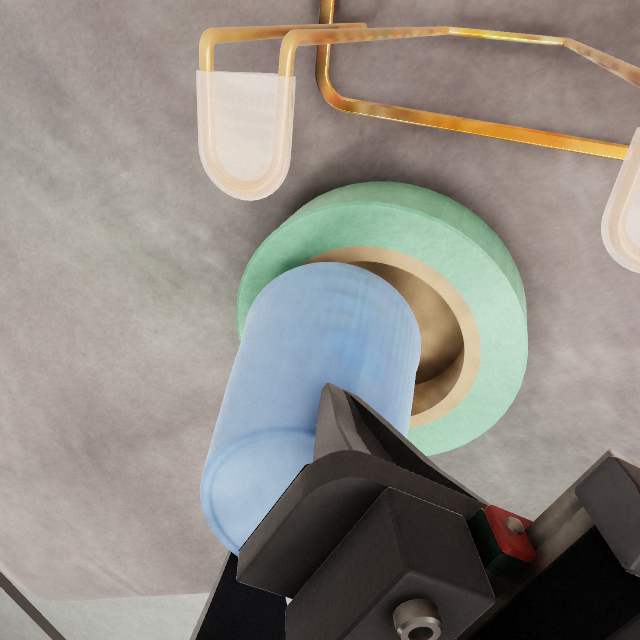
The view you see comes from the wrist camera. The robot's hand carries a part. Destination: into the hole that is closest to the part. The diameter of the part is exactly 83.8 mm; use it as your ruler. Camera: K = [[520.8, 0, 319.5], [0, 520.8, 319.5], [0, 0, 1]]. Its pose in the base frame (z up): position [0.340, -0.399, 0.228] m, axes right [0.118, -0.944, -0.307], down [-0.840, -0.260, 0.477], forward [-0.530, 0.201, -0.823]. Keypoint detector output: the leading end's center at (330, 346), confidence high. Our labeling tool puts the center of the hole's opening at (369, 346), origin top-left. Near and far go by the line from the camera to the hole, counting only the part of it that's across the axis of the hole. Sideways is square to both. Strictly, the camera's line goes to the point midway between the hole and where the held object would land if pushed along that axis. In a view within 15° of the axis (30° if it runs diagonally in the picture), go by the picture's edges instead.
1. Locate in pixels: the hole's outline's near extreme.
(408, 272)
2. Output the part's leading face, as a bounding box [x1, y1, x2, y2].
[244, 261, 420, 421]
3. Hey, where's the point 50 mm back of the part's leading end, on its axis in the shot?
(318, 403)
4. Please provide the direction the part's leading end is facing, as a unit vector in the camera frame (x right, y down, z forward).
[0.12, -0.39, 0.91]
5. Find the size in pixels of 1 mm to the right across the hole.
2.1
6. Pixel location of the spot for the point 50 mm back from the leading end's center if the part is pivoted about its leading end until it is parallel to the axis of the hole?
(294, 412)
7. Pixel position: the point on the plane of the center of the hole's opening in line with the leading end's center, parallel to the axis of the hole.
(336, 336)
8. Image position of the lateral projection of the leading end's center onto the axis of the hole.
(364, 357)
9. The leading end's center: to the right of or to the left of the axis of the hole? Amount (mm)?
Left, 16.6 mm
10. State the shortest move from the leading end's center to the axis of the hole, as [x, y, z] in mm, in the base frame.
[-0.5, -16.9, 0.0]
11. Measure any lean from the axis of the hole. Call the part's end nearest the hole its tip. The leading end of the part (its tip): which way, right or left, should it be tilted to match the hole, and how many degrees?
Right, 8°
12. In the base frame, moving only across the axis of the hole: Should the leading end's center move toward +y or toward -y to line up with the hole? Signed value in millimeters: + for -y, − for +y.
+16.9
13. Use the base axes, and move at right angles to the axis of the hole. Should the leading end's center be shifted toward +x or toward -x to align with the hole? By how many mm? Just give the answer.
-x, 0.5 mm
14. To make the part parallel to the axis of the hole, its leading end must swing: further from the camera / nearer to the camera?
Nearer
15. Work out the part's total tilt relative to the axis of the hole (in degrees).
13°
